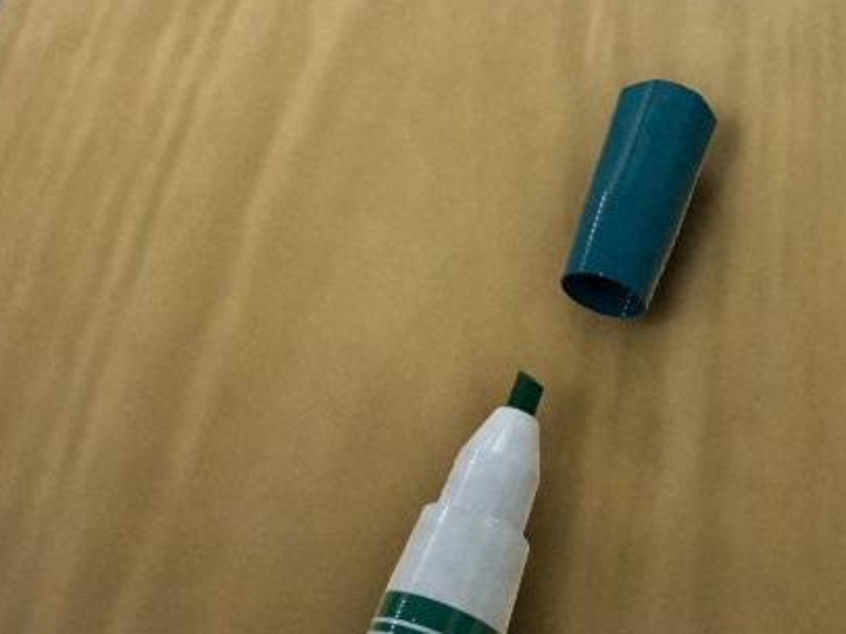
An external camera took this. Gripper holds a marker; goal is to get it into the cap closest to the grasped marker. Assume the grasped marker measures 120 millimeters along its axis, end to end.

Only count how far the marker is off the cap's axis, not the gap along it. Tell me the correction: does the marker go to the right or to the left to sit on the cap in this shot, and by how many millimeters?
To the right, 6.1 millimeters
